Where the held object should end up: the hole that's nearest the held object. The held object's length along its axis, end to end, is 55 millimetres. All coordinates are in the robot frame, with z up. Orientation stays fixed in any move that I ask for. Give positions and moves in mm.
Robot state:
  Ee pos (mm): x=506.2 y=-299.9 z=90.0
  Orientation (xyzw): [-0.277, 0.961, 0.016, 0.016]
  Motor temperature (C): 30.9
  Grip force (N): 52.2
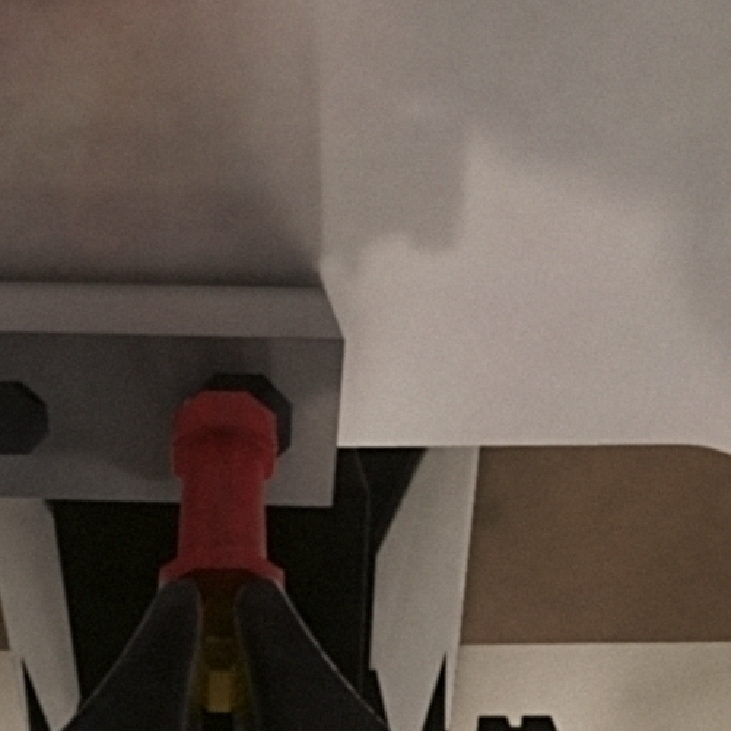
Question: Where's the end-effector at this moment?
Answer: x=506.2 y=-299.9 z=90.0
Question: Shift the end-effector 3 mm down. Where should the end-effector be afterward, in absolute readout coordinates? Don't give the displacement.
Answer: x=506.2 y=-299.9 z=87.0
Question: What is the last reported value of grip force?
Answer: 52.2 N
